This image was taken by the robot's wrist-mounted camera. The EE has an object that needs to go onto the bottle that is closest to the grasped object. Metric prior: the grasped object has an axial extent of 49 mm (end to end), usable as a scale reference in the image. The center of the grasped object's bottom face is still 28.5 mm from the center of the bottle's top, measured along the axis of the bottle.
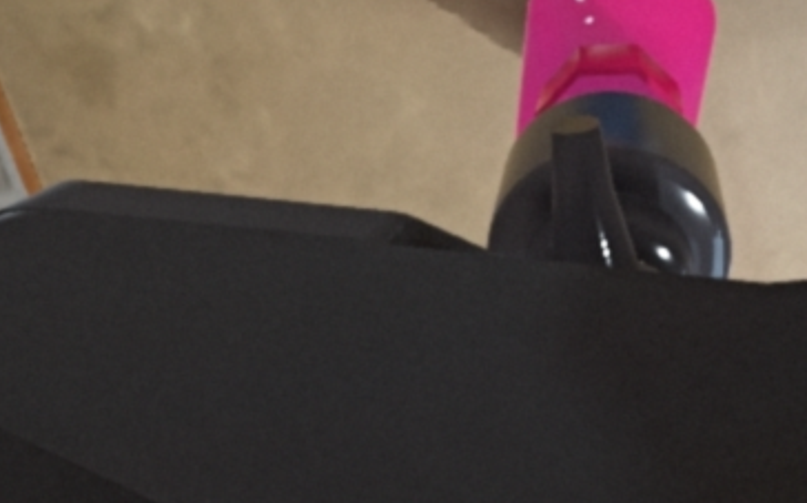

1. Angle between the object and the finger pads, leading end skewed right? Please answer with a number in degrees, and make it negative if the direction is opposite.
-1

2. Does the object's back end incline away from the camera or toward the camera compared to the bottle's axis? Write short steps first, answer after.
If it were straight, the object would be seen about 21° from end-on
It's seen about 26° from end-on
Its back end leans 26 - 21 = 5° away from the camera, so its leading end points toward the camera
So: Away
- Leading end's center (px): (609, 195)
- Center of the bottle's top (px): (610, 141)
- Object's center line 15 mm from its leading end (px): (609, 241)
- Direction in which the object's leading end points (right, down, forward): [0.02, -0.55, 0.83]
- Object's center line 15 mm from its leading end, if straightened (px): (608, 232)
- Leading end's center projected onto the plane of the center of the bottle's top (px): (611, 141)
